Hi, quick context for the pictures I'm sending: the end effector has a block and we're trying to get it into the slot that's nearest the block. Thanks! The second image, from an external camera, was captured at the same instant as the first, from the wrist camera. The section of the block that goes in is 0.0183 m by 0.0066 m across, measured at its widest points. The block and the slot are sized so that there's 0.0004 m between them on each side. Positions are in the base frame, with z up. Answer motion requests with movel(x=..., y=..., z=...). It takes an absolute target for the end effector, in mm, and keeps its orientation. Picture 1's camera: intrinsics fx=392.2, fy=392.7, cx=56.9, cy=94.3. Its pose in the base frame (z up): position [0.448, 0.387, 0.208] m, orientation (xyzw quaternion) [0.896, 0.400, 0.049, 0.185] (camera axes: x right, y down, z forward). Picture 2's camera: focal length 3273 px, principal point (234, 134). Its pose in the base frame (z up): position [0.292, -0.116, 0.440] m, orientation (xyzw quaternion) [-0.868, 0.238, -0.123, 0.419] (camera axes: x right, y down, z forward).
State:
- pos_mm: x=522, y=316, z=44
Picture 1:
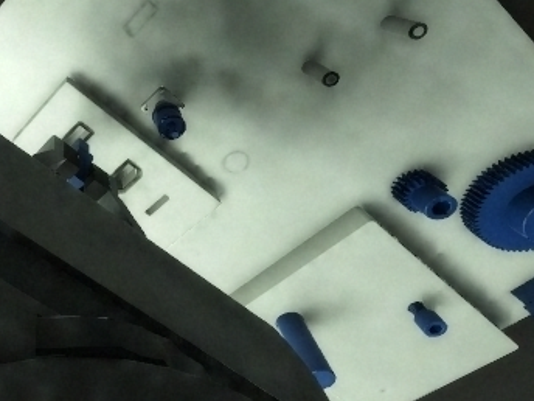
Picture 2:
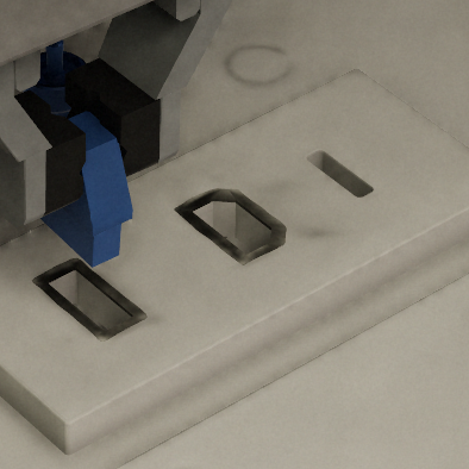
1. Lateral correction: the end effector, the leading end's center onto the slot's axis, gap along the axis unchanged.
movel(x=524, y=315, z=44)
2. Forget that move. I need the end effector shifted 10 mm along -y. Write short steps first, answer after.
Now at x=522, y=316, z=44
Move by x=0, y=-10, z=0
x: 522 + 0 = 522
y: 316 - 10 = 306
z: 44 + 0 = 44
Answer: movel(x=522, y=306, z=44)
